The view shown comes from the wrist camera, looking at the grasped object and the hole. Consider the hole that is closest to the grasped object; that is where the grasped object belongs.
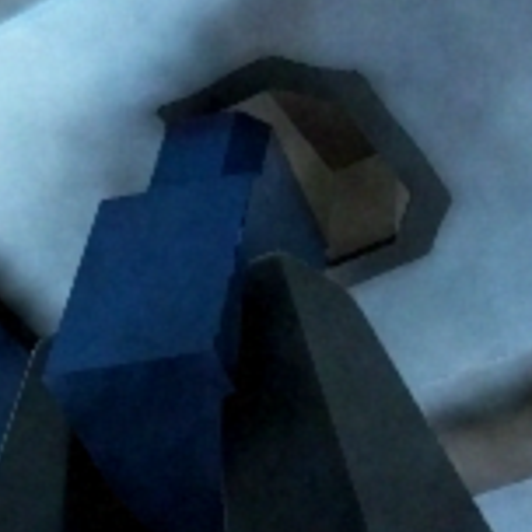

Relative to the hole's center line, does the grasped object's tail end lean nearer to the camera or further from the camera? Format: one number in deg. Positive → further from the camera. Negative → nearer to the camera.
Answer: -1
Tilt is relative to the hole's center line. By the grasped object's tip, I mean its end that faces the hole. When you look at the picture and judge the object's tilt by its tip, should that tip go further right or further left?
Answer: The tip should go further left.
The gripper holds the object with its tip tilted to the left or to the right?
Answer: The tip is tilted to the right.
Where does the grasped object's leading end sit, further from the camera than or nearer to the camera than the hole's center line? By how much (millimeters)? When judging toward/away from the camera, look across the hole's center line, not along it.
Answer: Nearer, 0.5 mm
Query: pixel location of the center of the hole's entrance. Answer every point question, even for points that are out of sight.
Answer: [321, 174]
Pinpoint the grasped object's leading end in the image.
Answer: [254, 196]
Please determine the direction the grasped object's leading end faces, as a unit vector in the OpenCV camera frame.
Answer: [0.16, -0.60, 0.79]
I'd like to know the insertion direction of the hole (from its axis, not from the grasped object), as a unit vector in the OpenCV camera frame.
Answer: [0.08, -0.62, 0.78]
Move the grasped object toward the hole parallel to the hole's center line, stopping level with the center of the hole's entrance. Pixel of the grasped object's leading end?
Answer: [256, 165]
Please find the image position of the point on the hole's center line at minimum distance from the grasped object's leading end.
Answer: [319, 205]
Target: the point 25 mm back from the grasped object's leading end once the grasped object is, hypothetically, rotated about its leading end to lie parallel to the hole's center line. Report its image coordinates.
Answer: [228, 462]
